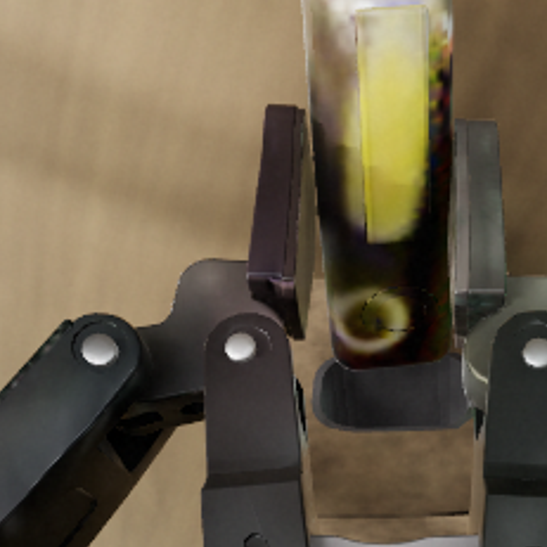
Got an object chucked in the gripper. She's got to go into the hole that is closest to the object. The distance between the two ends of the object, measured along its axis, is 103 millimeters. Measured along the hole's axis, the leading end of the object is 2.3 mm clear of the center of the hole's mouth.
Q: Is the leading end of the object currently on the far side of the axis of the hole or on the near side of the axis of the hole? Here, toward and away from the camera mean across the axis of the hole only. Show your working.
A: Leading end at (391, 353), hole at (395, 390)
Gap along the axis ≈ 2.3 mm
Pushed straight in, it lands at (392, 360)
Its miss has a component of 30.1 px to the far side
Scale that way ≈ 3.27 px/mm
Offset = 30.1 / 3.27 = 9.2 mm
Answer: Far side
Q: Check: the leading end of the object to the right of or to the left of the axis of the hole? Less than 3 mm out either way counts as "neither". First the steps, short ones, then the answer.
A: Leading end at (391, 353), hole at (395, 390)
Gap along the axis ≈ 2.3 mm
Pushed straight in, it lands at (392, 360)
Its miss has a component of 1.5 px left
Scale that way ≈ 4.77 px/mm
Offset = 1.5 / 4.77 = 0.3 mm
Answer: neither
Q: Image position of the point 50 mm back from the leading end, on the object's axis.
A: (382, 155)
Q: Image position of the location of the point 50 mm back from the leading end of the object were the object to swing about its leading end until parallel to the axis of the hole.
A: (379, 157)
